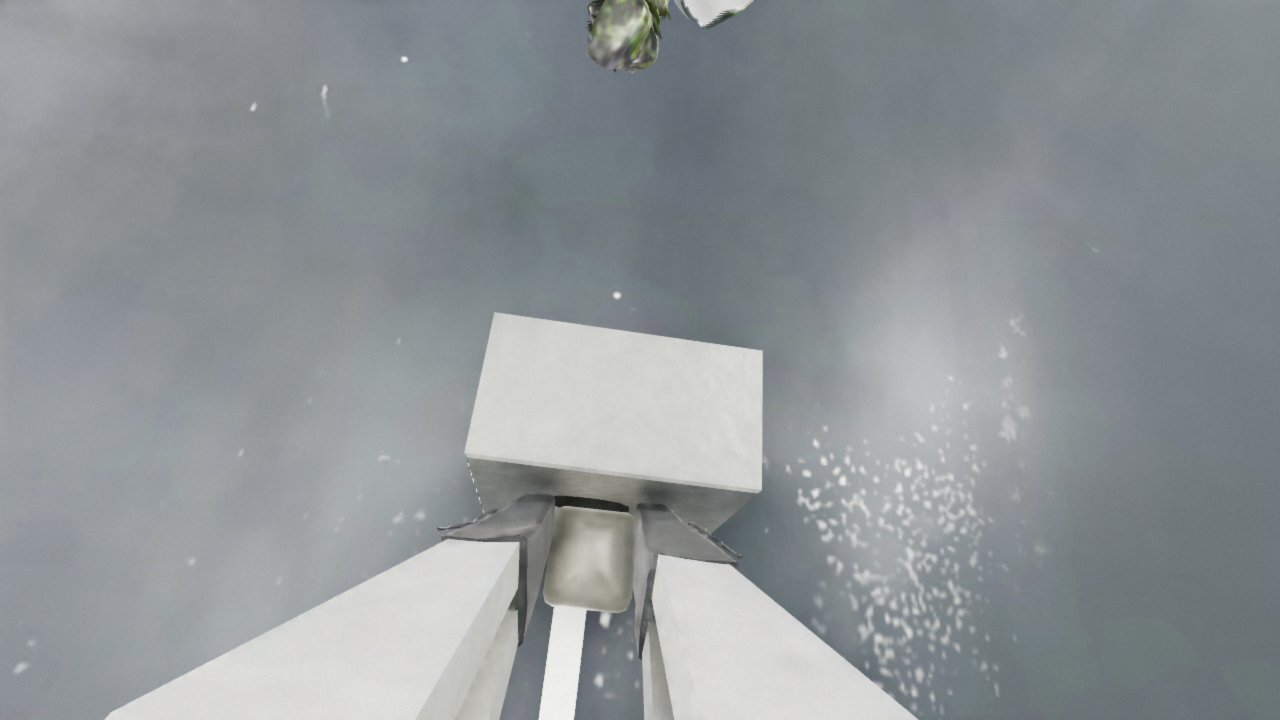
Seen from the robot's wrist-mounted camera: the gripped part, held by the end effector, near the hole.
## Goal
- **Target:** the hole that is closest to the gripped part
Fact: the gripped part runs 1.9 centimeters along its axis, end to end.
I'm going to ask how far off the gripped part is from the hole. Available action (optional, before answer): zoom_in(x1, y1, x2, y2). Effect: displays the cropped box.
zoom_in(500, 470, 680, 650)
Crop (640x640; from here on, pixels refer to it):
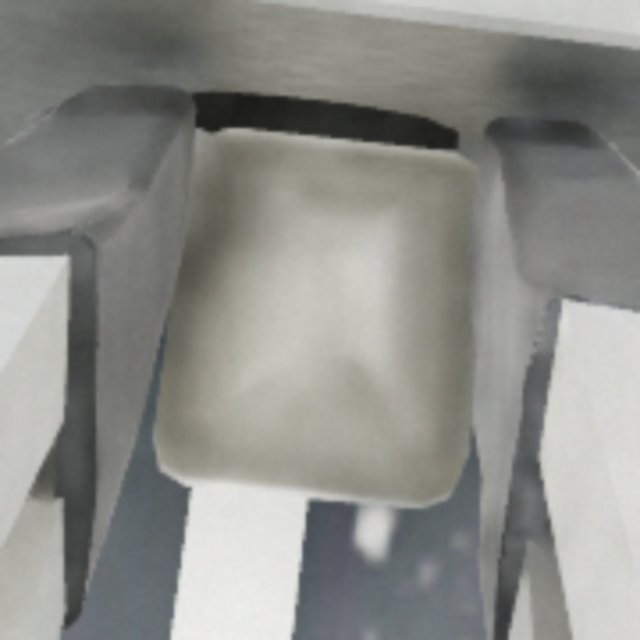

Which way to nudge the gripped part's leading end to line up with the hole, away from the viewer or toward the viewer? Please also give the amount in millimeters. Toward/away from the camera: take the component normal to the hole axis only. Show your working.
Leading end at (340, 150), hole at (311, 125)
Gap along the axis ≈ 1.4 mm
Pushed straight in, it lands at (343, 127)
Its miss has a component of 1.0 px toward the viewer
Scale that way ≈ 4.12 px/mm
Offset = 1.0 / 4.12 = 0.2 mm
So: Away, 0.2 mm

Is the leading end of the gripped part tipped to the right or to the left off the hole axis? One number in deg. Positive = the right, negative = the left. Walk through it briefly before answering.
Leading end at (340, 150)
10 mm back along its center line: (323, 321)
If it were straight, that would be at (320, 324)
The difference has a component of 2.2 px to the right
At about 17.59 px/mm, that's 2.2 / 17.59 = 0.1 mm
Its tail end leans asin(0.1 / 10) = 1° that way, so its leading end points to the left
So: -1

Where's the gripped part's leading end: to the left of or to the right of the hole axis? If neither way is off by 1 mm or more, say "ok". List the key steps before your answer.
Leading end at (340, 150), hole at (311, 125)
Gap along the axis ≈ 1.4 mm
Pushed straight in, it lands at (343, 127)
Its miss has a component of 31.9 px to the right
Scale that way ≈ 16.9 px/mm
Offset = 31.9 / 16.9 = 1.9 mm
So: Right

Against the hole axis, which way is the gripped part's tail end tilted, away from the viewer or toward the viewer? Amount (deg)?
Toward, 6 deg
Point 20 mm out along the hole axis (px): (267, 481)
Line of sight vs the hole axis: 76 deg
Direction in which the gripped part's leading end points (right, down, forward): [0.06, -0.84, 0.54]
